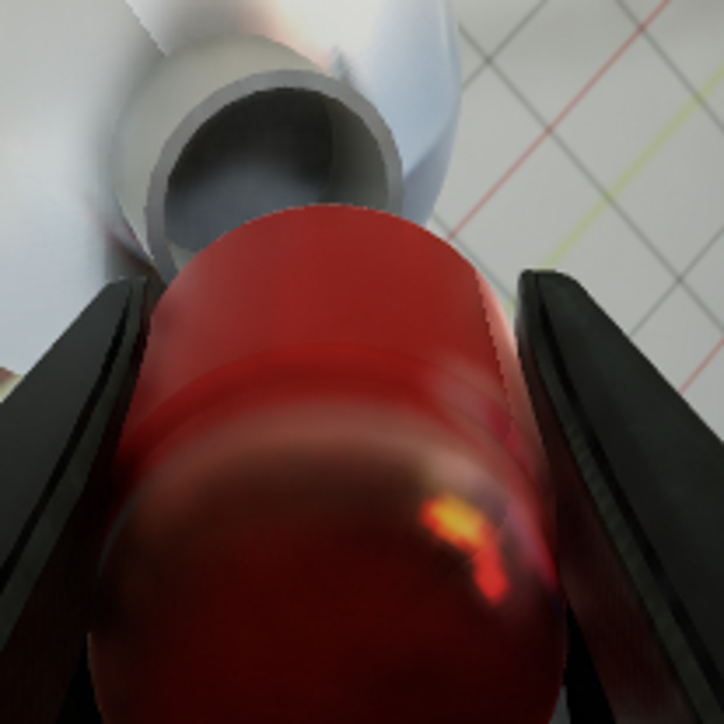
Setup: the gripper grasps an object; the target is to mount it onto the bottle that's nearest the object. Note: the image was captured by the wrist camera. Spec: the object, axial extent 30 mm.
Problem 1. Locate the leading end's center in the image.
(329, 374)
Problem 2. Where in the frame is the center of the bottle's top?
(279, 201)
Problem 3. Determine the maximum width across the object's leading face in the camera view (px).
374 px
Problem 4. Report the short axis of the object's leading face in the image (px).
345 px
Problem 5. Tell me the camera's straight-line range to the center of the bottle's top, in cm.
10.8 cm
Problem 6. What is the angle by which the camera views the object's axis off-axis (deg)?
29.4°
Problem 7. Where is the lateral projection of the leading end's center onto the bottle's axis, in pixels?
(326, 249)
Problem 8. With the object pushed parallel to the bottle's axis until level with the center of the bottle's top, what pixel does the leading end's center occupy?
(282, 313)
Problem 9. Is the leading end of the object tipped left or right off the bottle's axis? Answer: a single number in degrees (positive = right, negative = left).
+19.4
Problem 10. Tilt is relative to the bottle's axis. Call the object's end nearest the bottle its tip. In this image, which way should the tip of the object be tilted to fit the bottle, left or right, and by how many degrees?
Left, 19.4 degrees
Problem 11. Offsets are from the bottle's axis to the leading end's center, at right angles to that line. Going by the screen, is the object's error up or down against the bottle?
The error is down on the screen.
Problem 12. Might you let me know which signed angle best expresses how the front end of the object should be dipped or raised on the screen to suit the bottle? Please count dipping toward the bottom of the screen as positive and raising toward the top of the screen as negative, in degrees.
+3.8°
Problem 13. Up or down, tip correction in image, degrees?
Down 3.8°
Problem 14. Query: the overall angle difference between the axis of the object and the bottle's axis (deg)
19.8°
